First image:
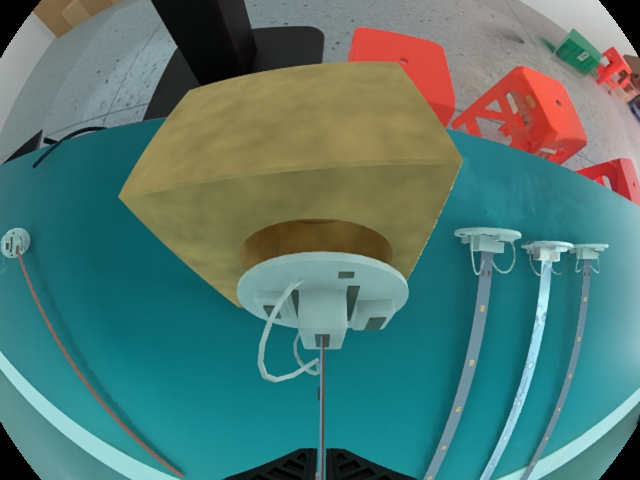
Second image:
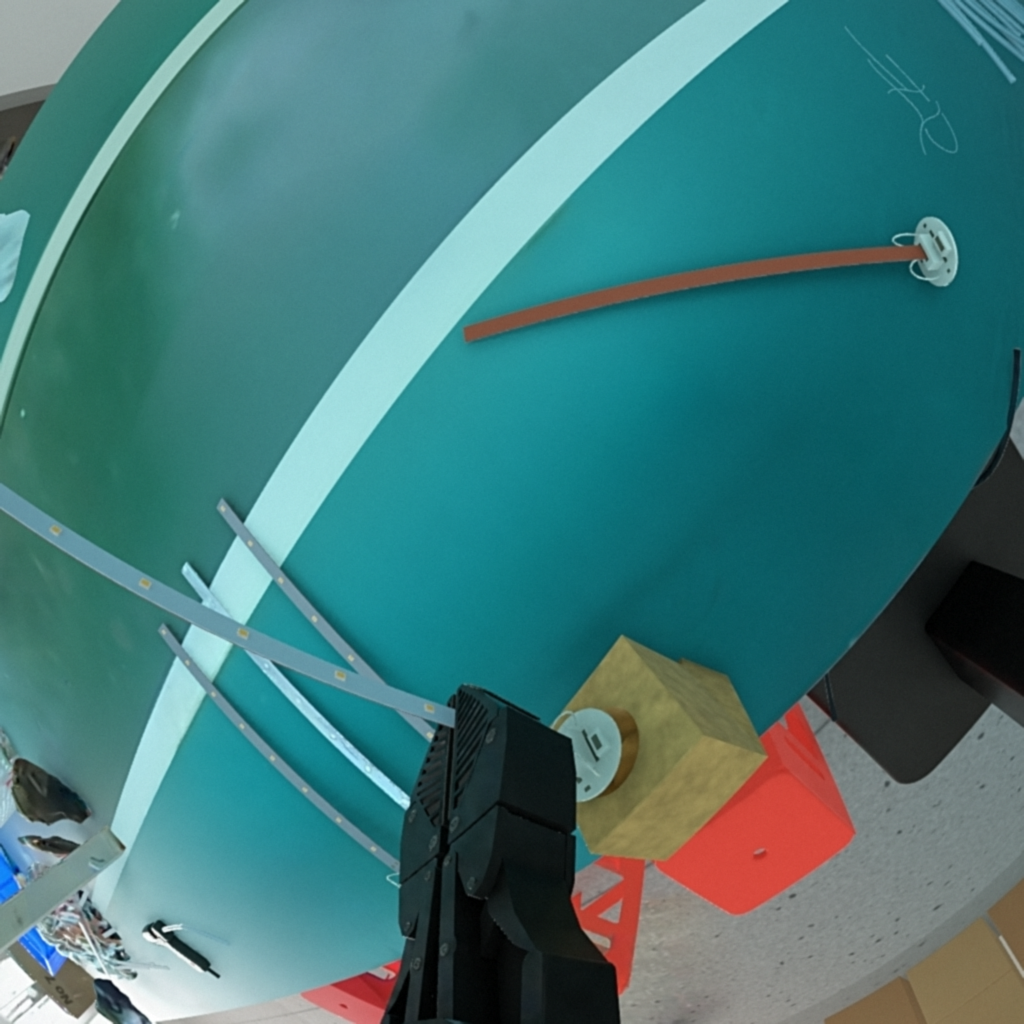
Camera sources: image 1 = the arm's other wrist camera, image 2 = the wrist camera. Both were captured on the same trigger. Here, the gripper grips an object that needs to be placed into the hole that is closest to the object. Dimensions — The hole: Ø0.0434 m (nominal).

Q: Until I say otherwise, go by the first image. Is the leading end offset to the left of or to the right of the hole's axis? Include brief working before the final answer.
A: Leading end at (322, 297), hole at (316, 264)
Gap along the axis ≈ 11.4 mm
Pushed straight in, it lands at (321, 257)
Its miss has a component of 5.9 px right
Scale that way ≈ 3.62 px/mm
Offset = 5.9 / 3.62 = 1.6 mm
Answer: Right
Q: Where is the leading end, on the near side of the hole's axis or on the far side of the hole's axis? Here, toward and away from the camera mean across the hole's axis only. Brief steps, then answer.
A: The first image: leading end at (322, 297), hole at (316, 264)
The second image: leading end at (584, 755), hole at (603, 751)
Let g be the gap along the axis, d the offset away from the first image's camera, and s the offset to the right in the first image
s ≈ 1.6 mm
In the first image it looks 8.4 mm out along the axis: 0.9 g + 0.44 d - 0.01 s = 8.4
In the second image it looks 3.8 mm across the axis (down is positive): -0.6 d + 0.8 s = 3.8
Solving: g = 11.4 mm, d = -4.2 mm
Answer: Near side
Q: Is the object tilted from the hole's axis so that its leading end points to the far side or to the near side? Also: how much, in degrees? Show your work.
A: Leading end at (322, 297)
30 mm back along its center line: (321, 421)
If it were straight, that would be at (324, 420)
The difference has a component of 1.9 px to the near side
At about 0.69 px/mm, that's 1.9 / 0.69 = 2.8 mm
Its rear end leans asin(2.8 / 30) = 5° that way, so its leading end points to the far side
Answer: 5° to the far side
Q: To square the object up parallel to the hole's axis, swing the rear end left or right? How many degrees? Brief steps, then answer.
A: Leading end at (322, 297)
30 mm back along its center line: (321, 421)
If it were straight, that would be at (324, 420)
The difference has a component of 2.9 px left
At about 4.62 px/mm, that's 2.9 / 4.62 = 0.6 mm
Its rear end leans asin(0.6 / 30) = 1° that way, so its leading end points right
Answer: 1° right
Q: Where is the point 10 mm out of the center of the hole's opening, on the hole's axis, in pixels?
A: (316, 297)
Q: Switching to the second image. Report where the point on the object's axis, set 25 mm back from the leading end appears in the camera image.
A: (542, 744)
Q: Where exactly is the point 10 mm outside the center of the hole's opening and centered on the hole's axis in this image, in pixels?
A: (586, 746)
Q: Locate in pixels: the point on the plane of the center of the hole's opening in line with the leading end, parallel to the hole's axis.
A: (603, 760)
